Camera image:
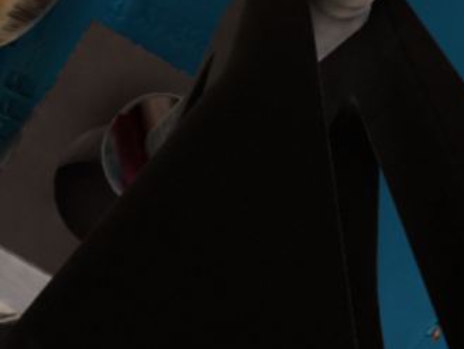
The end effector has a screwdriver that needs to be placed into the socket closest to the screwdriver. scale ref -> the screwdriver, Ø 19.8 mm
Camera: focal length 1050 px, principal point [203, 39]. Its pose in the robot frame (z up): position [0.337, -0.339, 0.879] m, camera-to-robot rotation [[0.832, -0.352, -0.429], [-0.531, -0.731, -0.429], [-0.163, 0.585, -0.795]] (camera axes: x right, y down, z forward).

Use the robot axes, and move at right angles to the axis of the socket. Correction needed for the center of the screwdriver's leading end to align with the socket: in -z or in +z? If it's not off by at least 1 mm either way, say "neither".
+z
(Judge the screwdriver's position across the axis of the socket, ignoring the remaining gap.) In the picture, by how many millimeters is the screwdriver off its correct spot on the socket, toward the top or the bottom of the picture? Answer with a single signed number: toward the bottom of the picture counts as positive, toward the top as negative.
-4.7 mm
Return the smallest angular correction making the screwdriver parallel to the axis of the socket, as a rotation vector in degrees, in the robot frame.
[1, -1, 0]
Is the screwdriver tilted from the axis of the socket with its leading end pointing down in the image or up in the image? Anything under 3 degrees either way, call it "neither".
neither
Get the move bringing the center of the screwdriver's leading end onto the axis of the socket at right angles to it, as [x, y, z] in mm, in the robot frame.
[-4.4, 1.2, 5.6]
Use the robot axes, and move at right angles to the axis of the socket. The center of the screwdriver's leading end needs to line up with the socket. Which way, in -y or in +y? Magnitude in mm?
+y, 1.2 mm
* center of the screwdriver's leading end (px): [156, 157]
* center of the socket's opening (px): [118, 188]
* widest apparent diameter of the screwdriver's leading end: 114 px
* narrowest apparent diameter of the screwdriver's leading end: 107 px
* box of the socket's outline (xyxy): [54, 124, 181, 254]
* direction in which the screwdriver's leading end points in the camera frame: [-0.29, 0.34, 0.89]
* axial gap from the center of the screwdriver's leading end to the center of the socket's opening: 5.0 mm
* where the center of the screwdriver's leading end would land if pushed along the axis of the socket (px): [149, 163]
